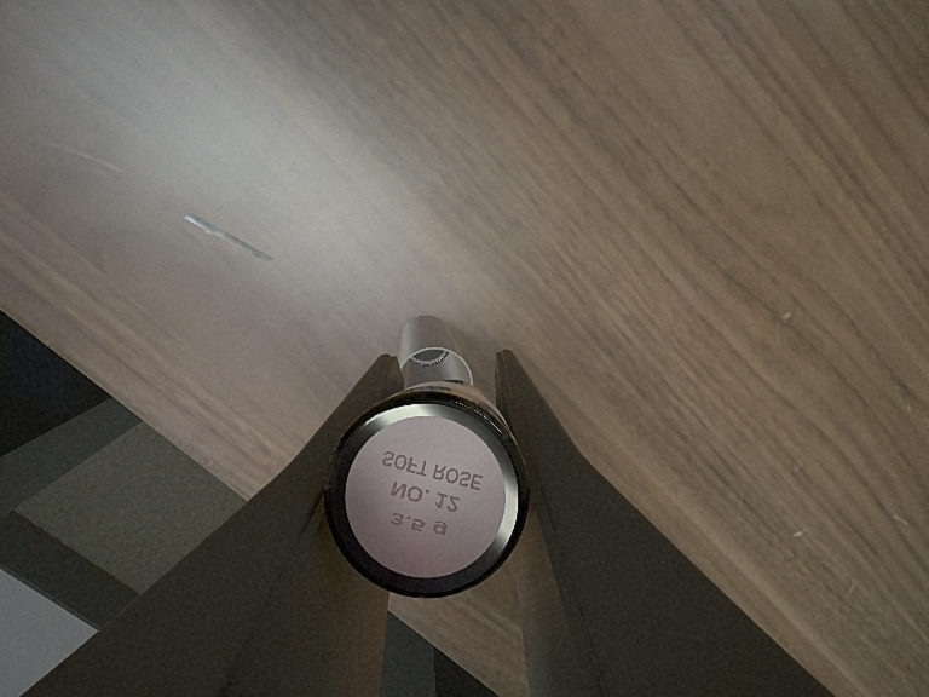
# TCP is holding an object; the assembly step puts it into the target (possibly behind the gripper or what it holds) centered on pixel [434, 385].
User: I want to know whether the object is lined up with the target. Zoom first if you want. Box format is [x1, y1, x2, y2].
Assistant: [260, 240, 690, 670]
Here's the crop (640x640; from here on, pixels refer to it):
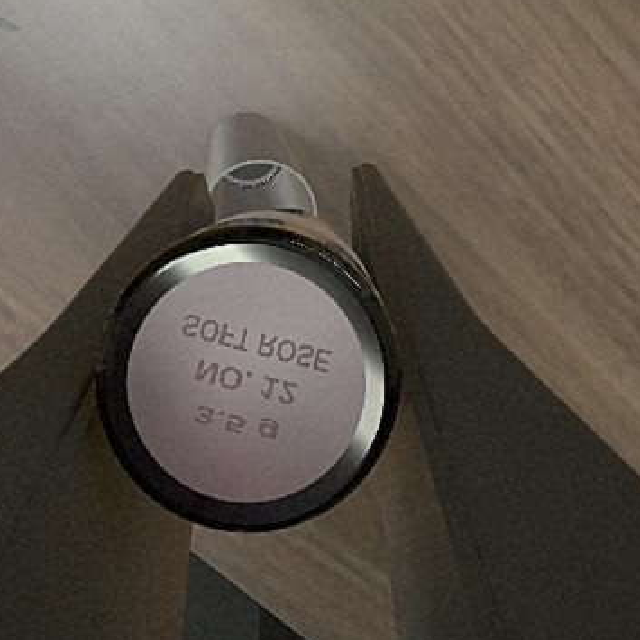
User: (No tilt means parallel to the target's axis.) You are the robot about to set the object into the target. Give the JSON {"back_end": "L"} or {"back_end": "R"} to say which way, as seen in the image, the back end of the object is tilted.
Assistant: {"back_end": "L"}
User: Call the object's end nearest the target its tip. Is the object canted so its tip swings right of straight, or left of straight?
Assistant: Right
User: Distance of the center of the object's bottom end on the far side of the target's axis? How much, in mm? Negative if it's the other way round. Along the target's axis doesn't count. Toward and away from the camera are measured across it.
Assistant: 1.6
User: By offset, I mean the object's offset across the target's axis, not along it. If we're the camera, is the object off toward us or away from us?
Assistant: away from us
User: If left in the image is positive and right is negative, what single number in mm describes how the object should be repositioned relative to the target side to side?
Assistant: +2.4 mm
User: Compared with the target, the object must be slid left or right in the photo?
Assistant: Left
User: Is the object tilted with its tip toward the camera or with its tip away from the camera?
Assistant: It's tilted 14° with its tip away from the camera.
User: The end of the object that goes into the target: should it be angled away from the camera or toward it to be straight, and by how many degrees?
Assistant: Toward the camera, 14°
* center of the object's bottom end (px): (286, 265)
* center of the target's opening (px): (259, 216)
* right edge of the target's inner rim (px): (313, 204)
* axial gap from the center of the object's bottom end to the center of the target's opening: 20.7 mm
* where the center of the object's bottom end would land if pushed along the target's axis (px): (275, 222)
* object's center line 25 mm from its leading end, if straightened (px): (306, 344)
